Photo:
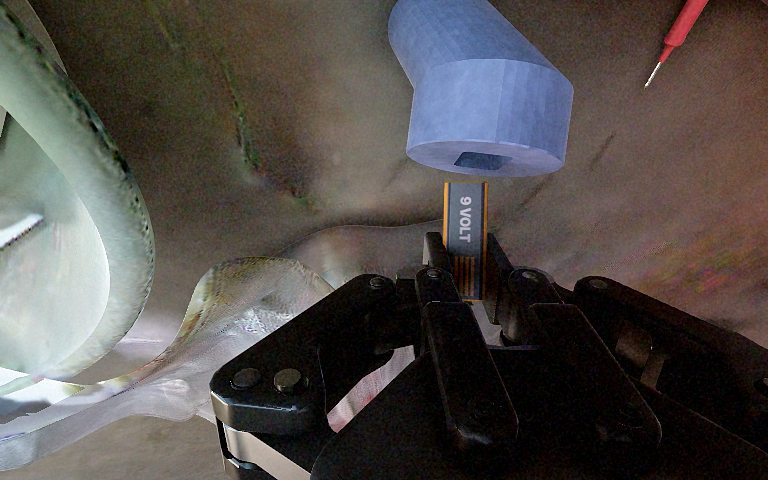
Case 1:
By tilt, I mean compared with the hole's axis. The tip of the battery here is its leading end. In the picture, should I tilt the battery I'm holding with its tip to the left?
No
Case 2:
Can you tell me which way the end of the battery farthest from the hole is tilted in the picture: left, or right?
Right
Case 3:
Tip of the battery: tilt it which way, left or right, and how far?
6° to the right
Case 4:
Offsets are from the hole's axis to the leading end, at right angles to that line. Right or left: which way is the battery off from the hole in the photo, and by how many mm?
Left, 5.3 mm
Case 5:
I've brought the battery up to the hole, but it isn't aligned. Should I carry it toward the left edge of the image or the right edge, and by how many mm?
The right edge, 5.3 mm
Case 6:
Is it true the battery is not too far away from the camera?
No
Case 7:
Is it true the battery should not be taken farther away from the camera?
Yes
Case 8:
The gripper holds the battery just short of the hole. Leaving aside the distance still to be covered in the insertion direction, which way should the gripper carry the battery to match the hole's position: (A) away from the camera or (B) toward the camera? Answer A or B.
B
